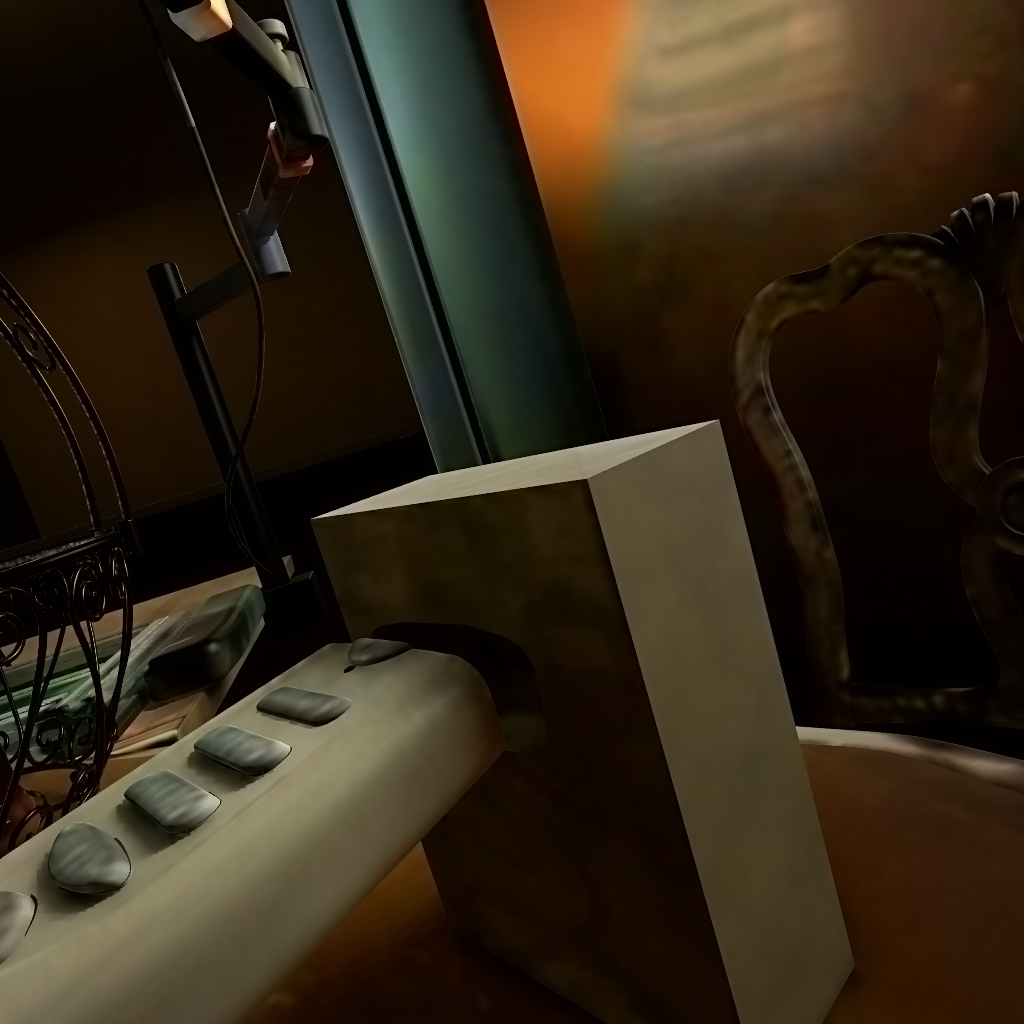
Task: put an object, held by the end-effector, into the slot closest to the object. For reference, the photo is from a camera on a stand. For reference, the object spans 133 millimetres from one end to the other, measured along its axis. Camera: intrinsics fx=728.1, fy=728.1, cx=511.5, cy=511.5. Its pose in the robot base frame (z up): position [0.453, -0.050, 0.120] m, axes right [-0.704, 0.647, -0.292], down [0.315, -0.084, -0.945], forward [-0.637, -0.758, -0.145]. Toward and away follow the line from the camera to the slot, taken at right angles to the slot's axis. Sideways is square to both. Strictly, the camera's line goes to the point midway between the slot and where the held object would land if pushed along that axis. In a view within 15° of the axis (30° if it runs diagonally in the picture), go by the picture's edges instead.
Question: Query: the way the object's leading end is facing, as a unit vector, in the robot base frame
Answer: [-0.99, -0.02, 0.14]

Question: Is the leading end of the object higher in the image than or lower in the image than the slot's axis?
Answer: Higher

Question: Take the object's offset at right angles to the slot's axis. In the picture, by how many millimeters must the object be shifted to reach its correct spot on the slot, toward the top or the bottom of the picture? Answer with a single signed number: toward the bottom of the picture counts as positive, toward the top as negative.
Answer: +2.7 mm

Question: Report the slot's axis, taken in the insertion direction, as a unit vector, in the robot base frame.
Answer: [-1.00, 0.00, 0.00]

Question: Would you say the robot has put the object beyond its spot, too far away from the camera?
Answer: No

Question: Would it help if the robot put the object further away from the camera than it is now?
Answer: Yes

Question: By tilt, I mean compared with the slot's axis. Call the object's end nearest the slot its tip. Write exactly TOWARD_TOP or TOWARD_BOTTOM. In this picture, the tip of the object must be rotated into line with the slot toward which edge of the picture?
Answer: TOWARD_BOTTOM

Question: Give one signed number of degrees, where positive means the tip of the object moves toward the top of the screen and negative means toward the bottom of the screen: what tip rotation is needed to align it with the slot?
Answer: -8

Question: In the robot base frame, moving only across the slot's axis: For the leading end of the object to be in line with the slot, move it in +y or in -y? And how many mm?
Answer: 8.9 mm -y

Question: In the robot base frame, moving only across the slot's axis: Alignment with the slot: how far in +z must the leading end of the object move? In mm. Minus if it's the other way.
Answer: -6.4
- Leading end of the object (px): (413, 689)
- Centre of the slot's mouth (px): (451, 683)
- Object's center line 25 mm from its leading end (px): (293, 788)
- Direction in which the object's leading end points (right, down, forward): [0.64, -0.45, 0.63]
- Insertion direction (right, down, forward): [0.70, -0.32, 0.64]
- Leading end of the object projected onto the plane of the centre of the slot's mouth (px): (468, 656)
